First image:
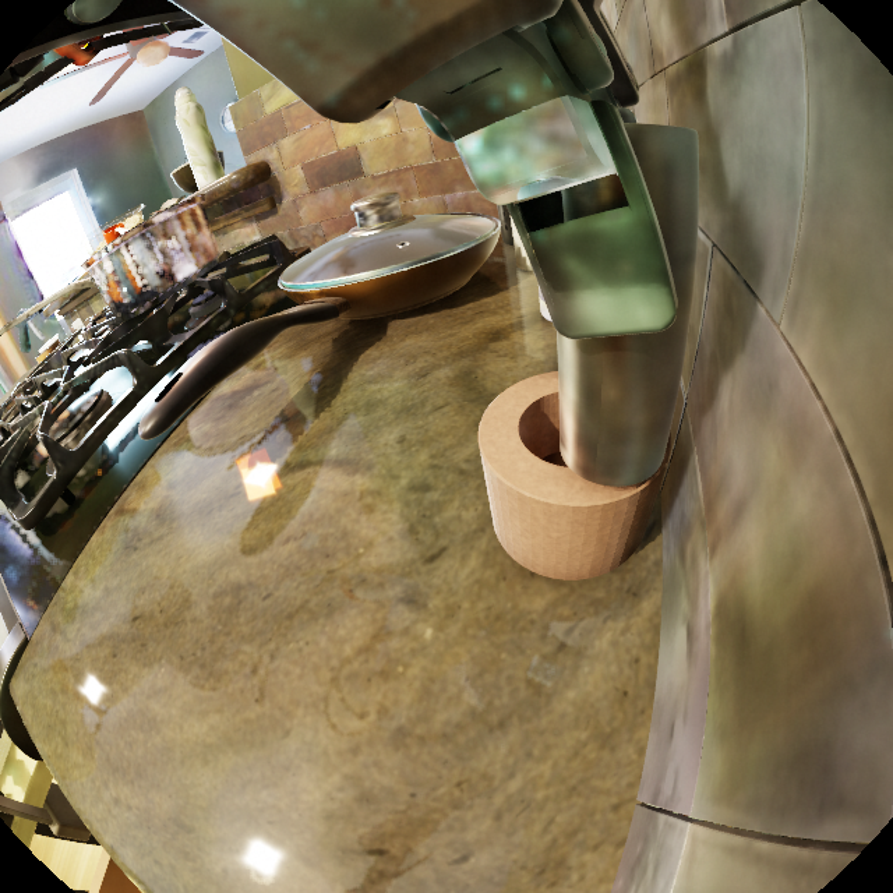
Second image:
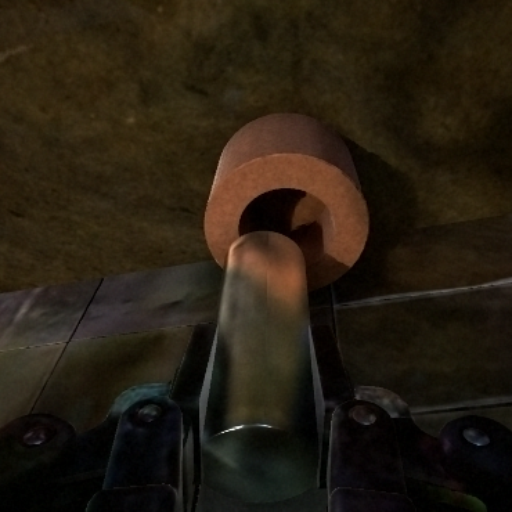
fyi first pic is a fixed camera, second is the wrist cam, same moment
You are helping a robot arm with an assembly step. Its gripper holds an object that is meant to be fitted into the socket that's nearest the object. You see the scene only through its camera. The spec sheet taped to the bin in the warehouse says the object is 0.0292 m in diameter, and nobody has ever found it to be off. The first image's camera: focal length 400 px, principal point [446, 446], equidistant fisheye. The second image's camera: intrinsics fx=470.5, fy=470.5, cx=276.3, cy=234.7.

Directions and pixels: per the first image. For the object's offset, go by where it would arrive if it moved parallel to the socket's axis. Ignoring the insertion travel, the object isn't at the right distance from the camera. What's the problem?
It's too close to the camera.
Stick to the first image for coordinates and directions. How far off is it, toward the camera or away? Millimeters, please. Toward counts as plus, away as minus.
+10 mm
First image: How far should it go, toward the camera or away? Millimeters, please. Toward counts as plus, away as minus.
-10 mm
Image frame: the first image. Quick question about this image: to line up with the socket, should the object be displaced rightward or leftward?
It should be displaced leftward.
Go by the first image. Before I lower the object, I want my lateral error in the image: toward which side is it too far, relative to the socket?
The right.
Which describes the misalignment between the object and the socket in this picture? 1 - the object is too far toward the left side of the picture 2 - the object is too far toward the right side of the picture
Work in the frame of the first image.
2
